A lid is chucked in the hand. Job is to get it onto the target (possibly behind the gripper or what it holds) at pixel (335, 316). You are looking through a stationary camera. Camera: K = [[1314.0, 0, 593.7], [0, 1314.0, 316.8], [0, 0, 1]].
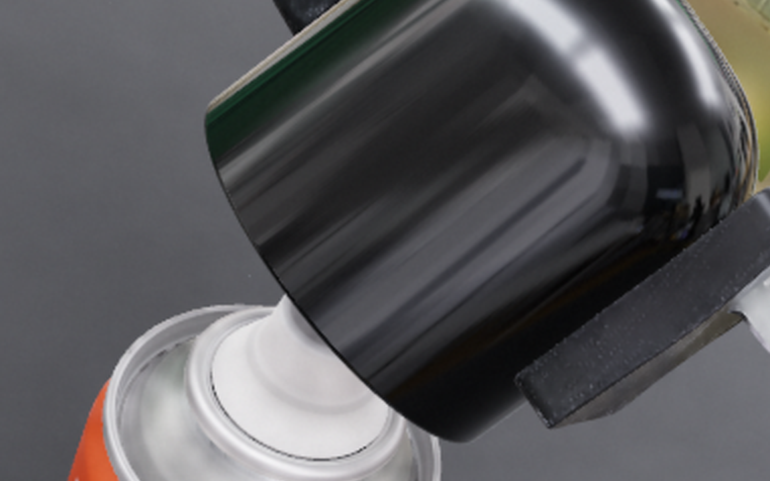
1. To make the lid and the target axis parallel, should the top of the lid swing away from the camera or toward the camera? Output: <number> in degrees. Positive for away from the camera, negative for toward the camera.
-22

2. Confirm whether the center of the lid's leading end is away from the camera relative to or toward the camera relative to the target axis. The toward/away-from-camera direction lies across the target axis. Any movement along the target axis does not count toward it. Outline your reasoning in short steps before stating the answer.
Bottom at (353, 269), target at (335, 316)
Gap along the axis ≈ 15.1 mm
Pushed straight on, it lands at (315, 348)
Its miss has a component of 37.3 px toward the camera
Scale that way ≈ 5.05 px/mm
Offset = 37.3 / 5.05 = 7.4 mm
Answer: toward

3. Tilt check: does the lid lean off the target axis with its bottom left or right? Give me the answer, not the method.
left

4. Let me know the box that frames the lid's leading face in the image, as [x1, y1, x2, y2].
[203, 97, 482, 445]

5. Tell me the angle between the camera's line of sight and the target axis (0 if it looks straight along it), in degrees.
48 deg

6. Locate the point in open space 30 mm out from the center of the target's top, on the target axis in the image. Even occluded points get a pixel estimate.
(413, 152)

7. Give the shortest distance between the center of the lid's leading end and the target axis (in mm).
7.4 mm

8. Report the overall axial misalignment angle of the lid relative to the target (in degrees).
34 deg
